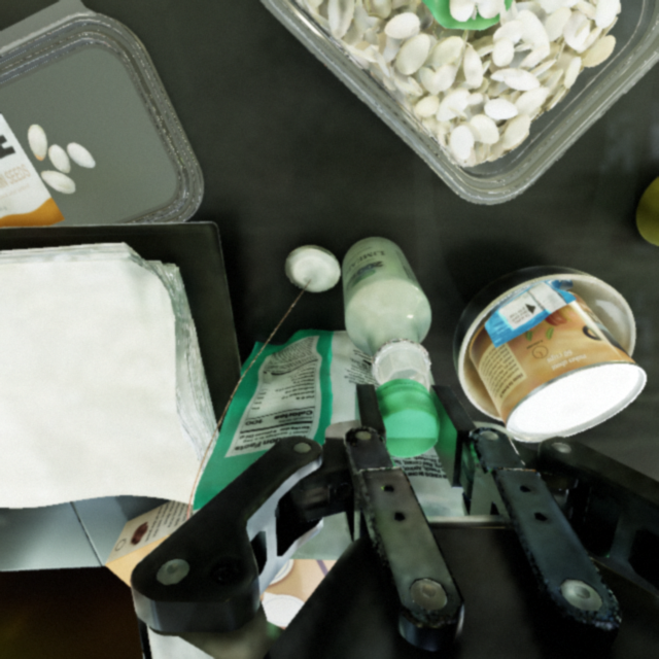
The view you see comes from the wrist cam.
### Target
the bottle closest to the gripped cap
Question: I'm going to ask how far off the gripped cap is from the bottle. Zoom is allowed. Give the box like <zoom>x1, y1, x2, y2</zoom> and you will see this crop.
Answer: <zoom>350, 340, 460, 450</zoom>
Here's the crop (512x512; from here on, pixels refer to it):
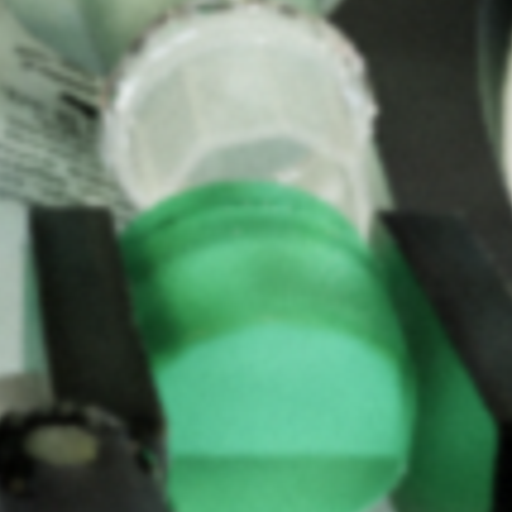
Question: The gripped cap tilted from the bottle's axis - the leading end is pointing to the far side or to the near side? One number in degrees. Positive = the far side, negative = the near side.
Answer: -1
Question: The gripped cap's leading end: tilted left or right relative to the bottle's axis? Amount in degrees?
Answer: 0°
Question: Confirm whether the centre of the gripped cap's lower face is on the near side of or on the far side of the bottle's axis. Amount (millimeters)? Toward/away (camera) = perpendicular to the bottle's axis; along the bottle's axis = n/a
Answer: far side, 2.3 mm
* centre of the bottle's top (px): (261, 219)
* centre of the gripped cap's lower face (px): (232, 296)
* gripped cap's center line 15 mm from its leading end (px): (261, 411)
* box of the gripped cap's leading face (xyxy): [90, 178, 376, 407]
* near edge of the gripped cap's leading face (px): (203, 182)
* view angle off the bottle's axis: 35°
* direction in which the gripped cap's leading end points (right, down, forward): [-0.01, -0.47, 0.88]
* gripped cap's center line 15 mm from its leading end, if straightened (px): (259, 408)
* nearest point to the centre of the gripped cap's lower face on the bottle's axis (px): (274, 265)
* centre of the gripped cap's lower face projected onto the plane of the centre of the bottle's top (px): (222, 250)
